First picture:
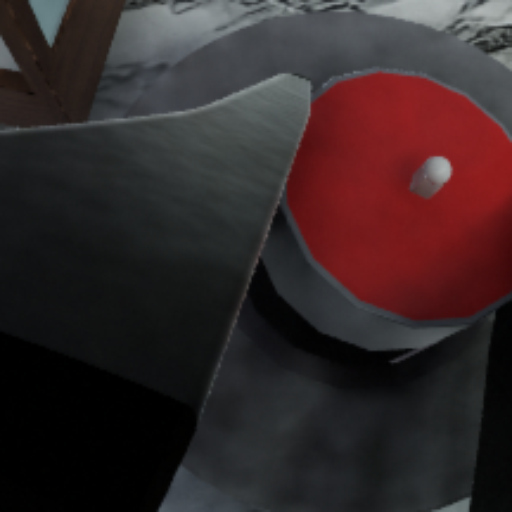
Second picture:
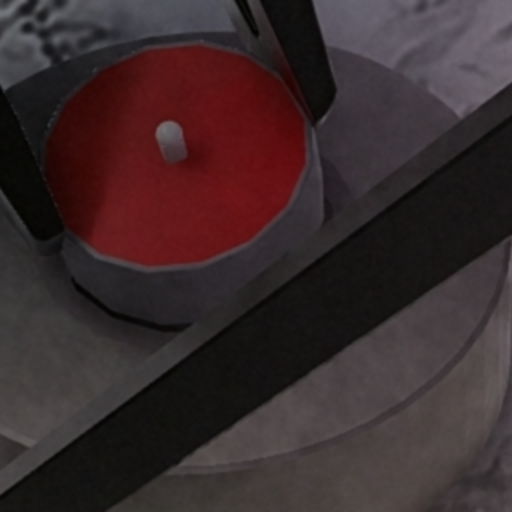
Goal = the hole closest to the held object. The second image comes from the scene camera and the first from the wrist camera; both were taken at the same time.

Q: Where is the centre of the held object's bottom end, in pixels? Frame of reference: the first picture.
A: (380, 225)

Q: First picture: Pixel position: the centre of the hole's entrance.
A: (363, 241)

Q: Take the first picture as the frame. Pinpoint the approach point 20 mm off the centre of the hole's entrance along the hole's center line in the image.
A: (390, 204)

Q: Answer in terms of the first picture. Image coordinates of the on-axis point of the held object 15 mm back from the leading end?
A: (424, 182)

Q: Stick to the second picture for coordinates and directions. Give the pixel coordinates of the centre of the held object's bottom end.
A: (189, 208)

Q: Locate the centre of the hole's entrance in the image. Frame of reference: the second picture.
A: (196, 231)

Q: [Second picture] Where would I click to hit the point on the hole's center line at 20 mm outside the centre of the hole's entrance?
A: (185, 128)

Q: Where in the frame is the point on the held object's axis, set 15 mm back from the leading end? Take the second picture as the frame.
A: (173, 148)

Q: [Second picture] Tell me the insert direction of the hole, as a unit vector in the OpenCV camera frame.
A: [0.09, 0.71, 0.70]

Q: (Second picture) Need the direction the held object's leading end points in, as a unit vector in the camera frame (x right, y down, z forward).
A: [0.16, 0.53, 0.83]

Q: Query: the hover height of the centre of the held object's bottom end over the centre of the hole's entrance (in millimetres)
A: 6.4

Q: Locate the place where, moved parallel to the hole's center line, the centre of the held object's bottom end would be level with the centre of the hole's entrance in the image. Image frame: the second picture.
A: (192, 240)

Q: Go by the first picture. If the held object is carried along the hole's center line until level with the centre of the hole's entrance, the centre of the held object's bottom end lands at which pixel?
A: (373, 236)

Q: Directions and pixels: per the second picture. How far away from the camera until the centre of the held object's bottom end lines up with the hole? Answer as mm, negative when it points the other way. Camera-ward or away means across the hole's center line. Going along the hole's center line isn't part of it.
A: 1.6

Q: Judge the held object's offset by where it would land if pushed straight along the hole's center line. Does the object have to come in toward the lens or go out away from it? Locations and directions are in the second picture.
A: out

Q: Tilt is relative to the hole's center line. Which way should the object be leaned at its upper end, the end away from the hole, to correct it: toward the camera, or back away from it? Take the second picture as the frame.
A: Back away from it

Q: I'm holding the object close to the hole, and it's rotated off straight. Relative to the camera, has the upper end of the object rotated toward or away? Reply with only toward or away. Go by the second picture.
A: toward

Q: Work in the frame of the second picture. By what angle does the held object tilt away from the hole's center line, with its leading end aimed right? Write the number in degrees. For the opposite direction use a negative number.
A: 5

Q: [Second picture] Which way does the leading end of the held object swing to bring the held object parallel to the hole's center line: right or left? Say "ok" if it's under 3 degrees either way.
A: Left
